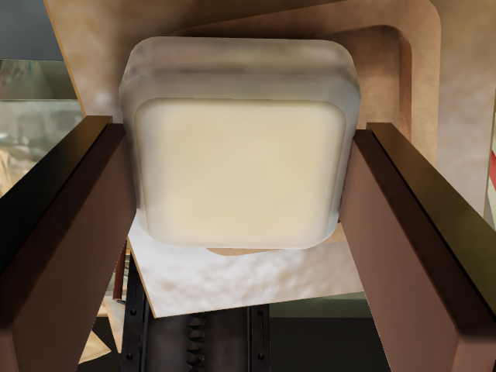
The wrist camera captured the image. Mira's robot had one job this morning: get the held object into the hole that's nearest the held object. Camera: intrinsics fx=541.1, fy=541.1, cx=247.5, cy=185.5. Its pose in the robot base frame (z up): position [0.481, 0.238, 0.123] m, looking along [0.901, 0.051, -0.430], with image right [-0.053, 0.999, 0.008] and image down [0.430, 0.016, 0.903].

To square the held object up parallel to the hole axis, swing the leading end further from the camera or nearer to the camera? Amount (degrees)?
Further, 9 degrees

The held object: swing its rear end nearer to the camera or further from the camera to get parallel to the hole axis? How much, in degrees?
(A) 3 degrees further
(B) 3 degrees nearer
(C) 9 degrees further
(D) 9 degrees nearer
D

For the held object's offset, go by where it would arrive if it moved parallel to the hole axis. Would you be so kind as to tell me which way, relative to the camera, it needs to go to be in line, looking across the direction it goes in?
Away from the camera

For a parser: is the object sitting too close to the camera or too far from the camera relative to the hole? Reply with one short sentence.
It is too close to the camera.

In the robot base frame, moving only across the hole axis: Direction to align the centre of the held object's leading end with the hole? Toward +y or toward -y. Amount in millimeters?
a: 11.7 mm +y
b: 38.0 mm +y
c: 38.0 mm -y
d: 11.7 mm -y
a

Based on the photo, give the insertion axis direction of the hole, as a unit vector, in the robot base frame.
[0.53, 0.01, -0.85]

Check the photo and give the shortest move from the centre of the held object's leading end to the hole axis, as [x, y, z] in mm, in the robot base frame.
[3.2, 11.7, 2.2]

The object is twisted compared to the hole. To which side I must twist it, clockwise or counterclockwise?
Counterclockwise

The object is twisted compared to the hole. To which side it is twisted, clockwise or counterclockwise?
Clockwise

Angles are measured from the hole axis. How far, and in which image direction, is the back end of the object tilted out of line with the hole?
2° to the left

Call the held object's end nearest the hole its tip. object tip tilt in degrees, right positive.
2

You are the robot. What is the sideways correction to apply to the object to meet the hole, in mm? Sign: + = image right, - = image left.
+10.8 mm

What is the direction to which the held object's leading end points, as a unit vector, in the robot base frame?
[0.39, 0.03, -0.92]

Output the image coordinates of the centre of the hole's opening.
(305, 142)

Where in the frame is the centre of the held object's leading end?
(239, 130)

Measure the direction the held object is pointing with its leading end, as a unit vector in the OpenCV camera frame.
[0.00, -0.66, 0.75]

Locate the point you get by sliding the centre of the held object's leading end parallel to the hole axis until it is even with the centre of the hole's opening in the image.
(239, 120)

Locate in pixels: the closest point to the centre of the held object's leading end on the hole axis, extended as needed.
(307, 152)

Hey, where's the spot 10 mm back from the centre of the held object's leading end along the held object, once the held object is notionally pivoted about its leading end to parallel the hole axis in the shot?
(240, 160)
